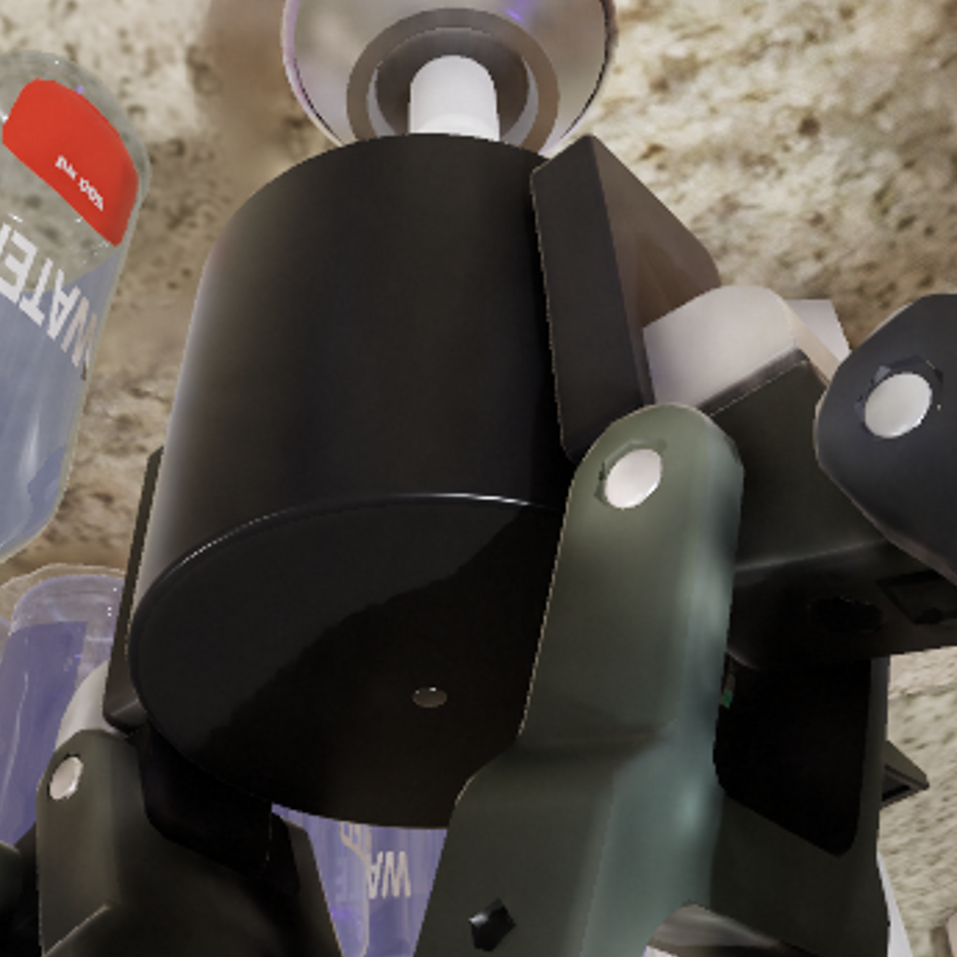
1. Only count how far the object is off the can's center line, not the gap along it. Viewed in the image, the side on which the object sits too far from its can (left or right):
Left
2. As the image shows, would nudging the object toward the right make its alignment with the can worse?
No
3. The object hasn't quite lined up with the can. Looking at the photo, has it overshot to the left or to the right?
It has overshot to the left.
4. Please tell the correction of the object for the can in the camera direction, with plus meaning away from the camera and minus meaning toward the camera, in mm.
-0.7 mm
